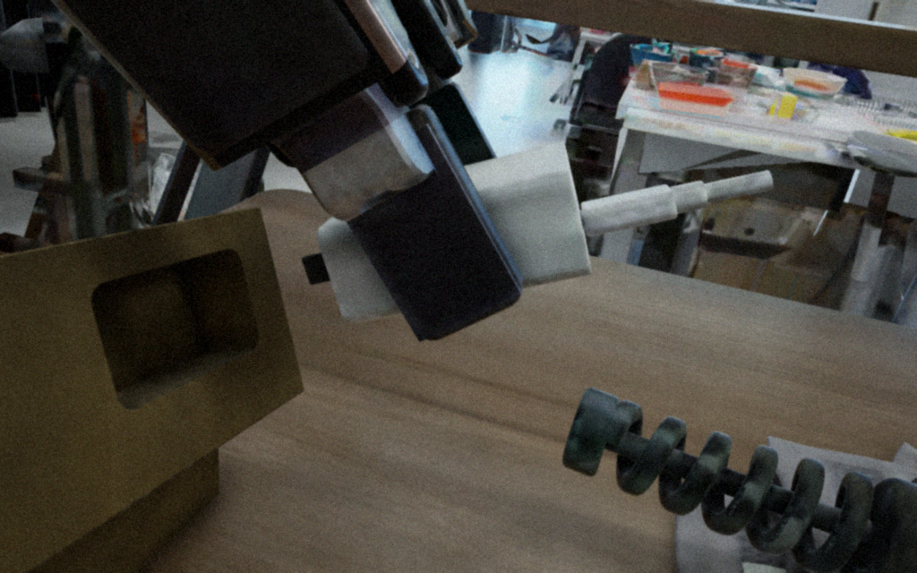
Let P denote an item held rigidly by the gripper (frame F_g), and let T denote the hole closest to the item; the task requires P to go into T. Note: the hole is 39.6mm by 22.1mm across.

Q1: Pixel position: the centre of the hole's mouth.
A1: (187, 320)
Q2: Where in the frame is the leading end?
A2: (315, 261)
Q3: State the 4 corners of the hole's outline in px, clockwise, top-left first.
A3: (85, 286), (237, 246), (262, 346), (122, 416)
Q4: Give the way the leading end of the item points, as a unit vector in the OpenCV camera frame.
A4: [-0.96, 0.21, 0.19]
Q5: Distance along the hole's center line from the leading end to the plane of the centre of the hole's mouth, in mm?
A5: 14.1 mm
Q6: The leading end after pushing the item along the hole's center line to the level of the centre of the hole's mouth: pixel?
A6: (261, 270)
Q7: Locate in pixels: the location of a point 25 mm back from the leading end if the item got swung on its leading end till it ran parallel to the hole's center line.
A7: (422, 244)
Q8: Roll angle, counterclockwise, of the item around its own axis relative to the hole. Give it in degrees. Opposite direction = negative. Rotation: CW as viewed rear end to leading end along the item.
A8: +9.0
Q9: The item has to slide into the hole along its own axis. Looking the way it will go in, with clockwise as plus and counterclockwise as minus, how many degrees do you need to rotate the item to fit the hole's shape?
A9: +9.0°
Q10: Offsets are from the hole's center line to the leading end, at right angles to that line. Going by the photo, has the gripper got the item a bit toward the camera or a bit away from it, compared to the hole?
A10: A bit away from the camera, 24.9 mm.
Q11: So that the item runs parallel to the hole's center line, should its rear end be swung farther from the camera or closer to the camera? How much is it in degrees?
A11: 10.4 deg closer
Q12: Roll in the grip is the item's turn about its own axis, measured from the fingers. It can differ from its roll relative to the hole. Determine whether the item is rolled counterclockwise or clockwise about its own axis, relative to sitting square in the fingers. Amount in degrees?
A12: 1.4 deg clockwise
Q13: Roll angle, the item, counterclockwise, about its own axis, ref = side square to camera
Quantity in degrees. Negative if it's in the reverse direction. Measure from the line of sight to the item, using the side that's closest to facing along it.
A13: +12.9
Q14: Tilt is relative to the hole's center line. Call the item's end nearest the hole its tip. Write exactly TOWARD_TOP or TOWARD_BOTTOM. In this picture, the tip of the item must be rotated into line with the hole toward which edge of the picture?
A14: TOWARD_TOP
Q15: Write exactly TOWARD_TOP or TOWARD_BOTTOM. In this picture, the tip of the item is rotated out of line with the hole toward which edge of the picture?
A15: TOWARD_BOTTOM
